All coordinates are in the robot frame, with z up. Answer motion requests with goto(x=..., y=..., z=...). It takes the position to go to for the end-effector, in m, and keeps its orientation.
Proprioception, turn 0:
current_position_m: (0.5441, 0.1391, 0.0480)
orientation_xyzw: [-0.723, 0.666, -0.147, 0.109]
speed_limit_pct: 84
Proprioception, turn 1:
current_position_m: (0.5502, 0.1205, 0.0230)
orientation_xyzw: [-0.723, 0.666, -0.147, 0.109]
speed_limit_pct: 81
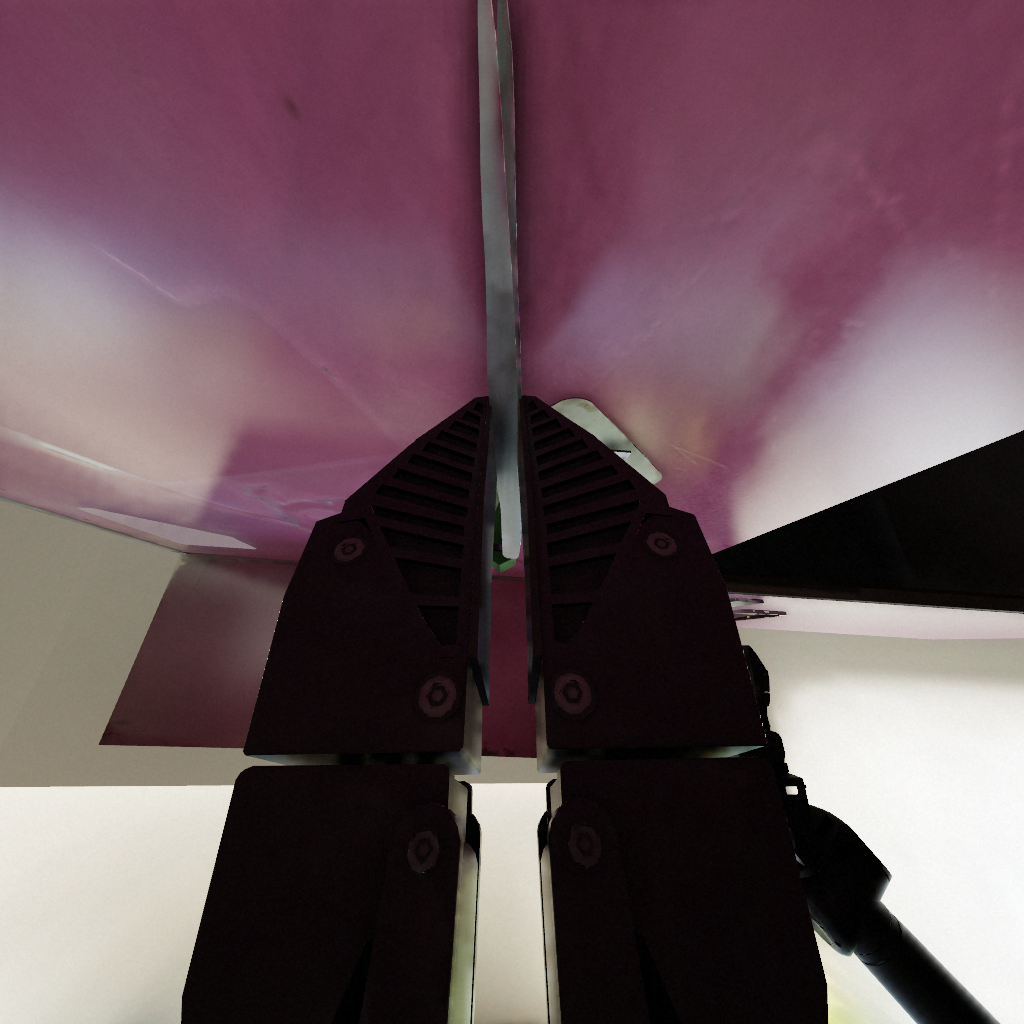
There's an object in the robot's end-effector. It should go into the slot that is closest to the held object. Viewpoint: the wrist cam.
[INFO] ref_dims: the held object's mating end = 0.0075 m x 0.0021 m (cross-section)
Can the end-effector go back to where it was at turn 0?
goto(x=0.5441, y=0.1391, z=0.0480)
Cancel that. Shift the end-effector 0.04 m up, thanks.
goto(x=0.5502, y=0.1205, z=0.0630)
